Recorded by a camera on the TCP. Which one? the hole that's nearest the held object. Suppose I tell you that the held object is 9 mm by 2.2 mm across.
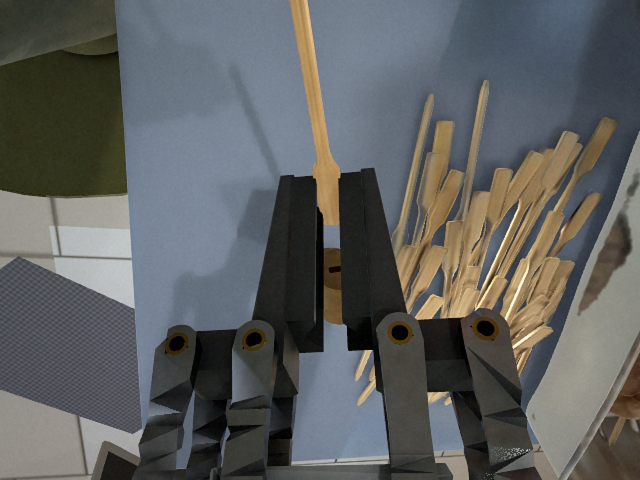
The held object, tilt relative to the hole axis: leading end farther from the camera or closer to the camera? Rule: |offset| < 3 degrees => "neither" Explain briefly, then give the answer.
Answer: If it were straight, the held object would be seen about 43° from end-on
It's seen about 39° from end-on
Its back end leans 43 - 39 = 4° closer to the camera, so its leading end points farther from the camera
Answer: Farther
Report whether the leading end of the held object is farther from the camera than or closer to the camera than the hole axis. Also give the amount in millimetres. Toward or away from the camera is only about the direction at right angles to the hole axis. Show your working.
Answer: Leading end at (334, 222), hole at (340, 268)
Gap along the axis ≈ 29.3 mm
Pushed straight in, it lands at (334, 269)
Its miss has a component of 0.5 px closer to the camera
Scale that way ≈ 1.88 px/mm
Offset = 0.5 / 1.88 = 0.3 mm
Answer: Closer, 0.3 mm
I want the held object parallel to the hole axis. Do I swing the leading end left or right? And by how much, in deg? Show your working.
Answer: Leading end at (334, 222)
50 mm back along its center line: (317, 115)
If it were straight, that would be at (334, 107)
The difference has a component of 17.1 px left
At about 3.44 px/mm, that's 17.1 / 3.44 = 5.0 mm
Its back end leans asin(5.0 / 50) = 6° that way, so its leading end points right
Answer: Left, 6 degrees
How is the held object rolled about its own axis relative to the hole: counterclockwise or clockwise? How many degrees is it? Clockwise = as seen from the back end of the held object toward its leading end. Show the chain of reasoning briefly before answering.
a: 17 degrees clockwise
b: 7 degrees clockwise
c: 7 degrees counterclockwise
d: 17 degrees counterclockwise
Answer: Across its leading end, its midline runs from (322, 222) to (346, 222)
Matched to the hole, that would run from (322, 225) to (346, 220)
So it's rolled about 17° clockwise
Answer: a
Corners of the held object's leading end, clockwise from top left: (323, 220), (346, 220), (346, 225), (322, 224)
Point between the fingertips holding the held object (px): (330, 200)
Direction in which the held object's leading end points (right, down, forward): [0.13, 0.59, 0.80]
